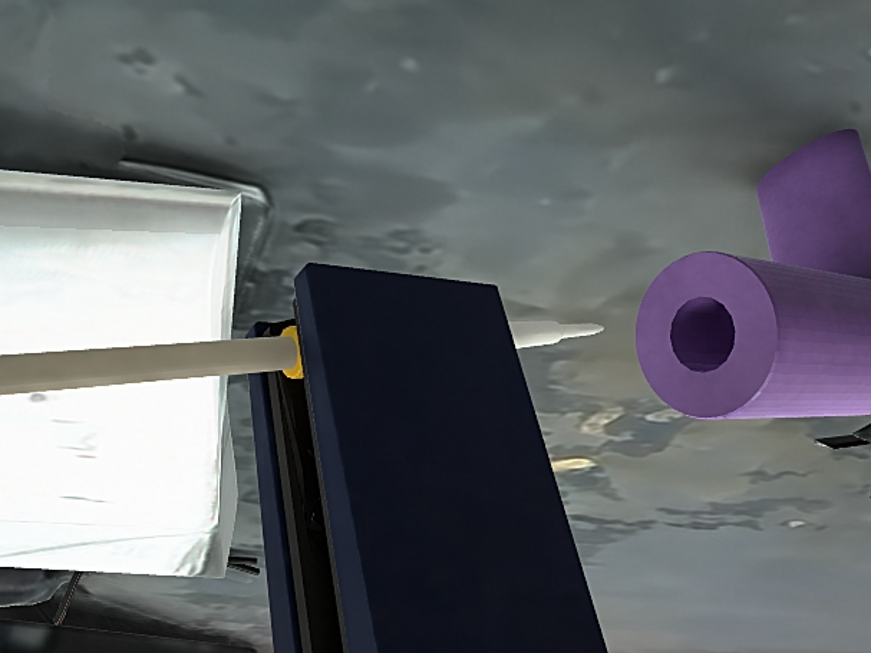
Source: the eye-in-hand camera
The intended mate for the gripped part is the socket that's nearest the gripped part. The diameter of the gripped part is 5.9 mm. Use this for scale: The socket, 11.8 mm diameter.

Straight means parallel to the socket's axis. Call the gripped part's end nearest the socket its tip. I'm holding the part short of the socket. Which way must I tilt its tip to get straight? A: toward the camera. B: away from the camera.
B
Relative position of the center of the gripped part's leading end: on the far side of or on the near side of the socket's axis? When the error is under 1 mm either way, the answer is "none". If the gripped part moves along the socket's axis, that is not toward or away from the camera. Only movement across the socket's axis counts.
far side
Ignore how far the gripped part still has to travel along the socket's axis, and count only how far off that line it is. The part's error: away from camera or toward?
Away from the camera.
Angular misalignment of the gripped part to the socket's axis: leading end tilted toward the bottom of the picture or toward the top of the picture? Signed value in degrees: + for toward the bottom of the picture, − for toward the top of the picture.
-6
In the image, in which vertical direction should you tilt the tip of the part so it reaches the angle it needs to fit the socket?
Down
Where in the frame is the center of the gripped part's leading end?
(602, 328)
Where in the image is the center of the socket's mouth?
(701, 334)
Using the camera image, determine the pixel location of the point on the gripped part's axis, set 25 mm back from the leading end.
(472, 338)
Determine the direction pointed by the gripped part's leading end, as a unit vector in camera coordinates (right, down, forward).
[0.78, -0.01, 0.63]
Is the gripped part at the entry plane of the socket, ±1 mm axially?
no
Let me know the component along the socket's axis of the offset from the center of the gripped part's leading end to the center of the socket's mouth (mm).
18.3
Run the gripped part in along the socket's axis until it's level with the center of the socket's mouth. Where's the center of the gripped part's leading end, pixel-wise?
(675, 333)
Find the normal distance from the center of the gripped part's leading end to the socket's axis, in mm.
4.9
